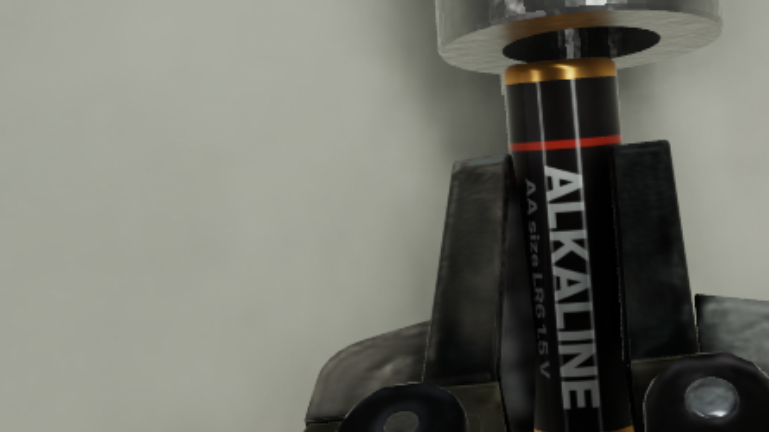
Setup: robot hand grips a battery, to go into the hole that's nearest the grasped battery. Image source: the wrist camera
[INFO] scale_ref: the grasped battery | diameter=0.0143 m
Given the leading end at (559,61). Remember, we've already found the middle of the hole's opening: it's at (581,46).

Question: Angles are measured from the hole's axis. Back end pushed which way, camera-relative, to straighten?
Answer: Toward the camera.
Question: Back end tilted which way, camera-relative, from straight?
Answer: Away from the camera.
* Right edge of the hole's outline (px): (661,39)
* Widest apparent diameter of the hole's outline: 159 px
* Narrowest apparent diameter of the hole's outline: 35 px
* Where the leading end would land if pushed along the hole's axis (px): (558,50)
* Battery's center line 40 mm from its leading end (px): (585,386)
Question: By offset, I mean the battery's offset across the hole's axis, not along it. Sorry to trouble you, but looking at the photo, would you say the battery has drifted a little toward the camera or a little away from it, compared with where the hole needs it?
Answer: away
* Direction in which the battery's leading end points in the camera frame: [-0.08, -1.00, 0.03]
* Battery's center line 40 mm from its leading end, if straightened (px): (586,394)
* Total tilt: 10 degrees
